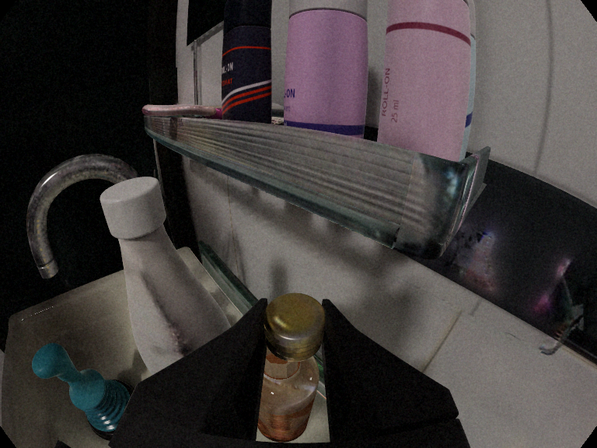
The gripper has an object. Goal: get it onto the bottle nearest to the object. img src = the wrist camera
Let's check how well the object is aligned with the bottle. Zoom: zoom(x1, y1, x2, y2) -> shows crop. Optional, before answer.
zoom(230, 280, 350, 400)
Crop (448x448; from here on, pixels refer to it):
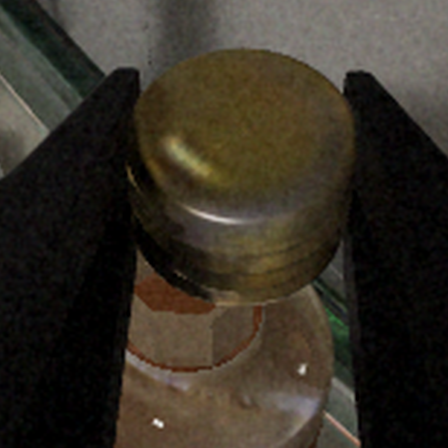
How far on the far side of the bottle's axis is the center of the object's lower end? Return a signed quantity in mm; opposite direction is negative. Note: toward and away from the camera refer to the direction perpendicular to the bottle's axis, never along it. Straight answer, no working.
-3.5
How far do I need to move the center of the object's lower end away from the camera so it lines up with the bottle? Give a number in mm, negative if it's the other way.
3.5
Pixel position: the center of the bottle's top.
(182, 261)
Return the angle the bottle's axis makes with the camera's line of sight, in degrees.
32 degrees
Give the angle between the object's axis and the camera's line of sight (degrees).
30 degrees
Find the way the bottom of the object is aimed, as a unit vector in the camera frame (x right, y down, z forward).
[-0.04, 0.83, 0.55]
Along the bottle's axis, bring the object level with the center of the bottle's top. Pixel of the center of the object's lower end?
(236, 281)
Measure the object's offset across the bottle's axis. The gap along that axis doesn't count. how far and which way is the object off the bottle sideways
7.2 mm right
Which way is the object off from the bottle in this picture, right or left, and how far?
Right, 7.2 mm
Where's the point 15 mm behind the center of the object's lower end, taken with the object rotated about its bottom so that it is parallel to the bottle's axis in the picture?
(239, 135)
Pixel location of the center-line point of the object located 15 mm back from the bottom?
(240, 144)
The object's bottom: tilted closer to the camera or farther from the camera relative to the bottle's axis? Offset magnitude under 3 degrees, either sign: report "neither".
Farther
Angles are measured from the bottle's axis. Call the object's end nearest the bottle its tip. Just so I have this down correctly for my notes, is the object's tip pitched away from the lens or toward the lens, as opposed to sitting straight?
Away
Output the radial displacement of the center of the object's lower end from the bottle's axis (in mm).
8.0 mm
